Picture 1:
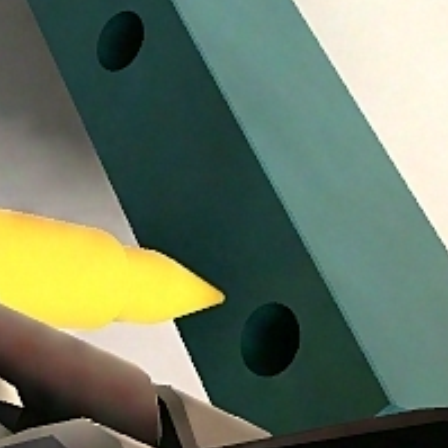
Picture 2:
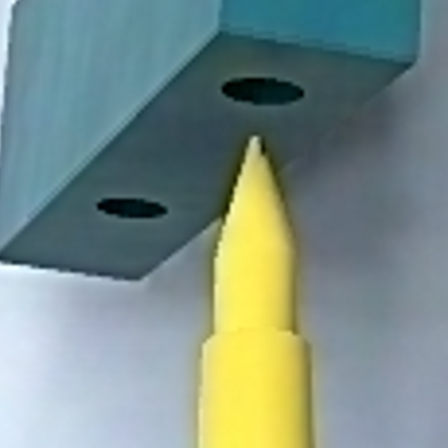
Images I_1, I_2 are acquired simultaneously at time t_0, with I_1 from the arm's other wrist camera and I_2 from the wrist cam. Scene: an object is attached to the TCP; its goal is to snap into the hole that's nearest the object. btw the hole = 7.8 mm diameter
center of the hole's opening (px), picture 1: (269, 339)
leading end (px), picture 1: (222, 297)
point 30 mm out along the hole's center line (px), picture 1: (63, 269)
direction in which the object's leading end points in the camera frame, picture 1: [0.74, 0.19, 0.65]
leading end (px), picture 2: (256, 135)
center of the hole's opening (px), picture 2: (262, 91)
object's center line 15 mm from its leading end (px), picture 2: (256, 279)
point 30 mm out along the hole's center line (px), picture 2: (241, 406)
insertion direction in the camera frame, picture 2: [0.07, -0.97, 0.24]
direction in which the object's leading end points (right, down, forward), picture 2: [0.01, -0.92, 0.40]
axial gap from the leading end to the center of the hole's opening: 2.4 mm
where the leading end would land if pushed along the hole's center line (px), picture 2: (258, 111)
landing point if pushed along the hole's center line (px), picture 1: (237, 303)

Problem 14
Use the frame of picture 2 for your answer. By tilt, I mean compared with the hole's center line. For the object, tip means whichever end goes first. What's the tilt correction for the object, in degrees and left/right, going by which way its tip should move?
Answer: 3° right

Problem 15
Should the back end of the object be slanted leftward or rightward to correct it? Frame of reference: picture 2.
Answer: It should be slanted leftward.

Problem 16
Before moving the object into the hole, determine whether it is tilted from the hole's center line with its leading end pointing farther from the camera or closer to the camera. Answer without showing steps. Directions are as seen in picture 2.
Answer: farther

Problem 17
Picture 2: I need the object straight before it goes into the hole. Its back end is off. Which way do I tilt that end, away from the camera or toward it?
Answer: Away from the camera.

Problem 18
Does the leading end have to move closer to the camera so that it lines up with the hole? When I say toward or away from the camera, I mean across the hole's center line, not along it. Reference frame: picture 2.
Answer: yes

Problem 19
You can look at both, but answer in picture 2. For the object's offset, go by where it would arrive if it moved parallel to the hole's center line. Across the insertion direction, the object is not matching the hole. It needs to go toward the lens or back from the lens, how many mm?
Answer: Toward the lens, 6.2 mm.

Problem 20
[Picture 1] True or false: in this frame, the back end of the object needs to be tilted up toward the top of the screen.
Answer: True

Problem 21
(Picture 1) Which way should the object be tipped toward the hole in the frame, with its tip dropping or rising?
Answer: dropping
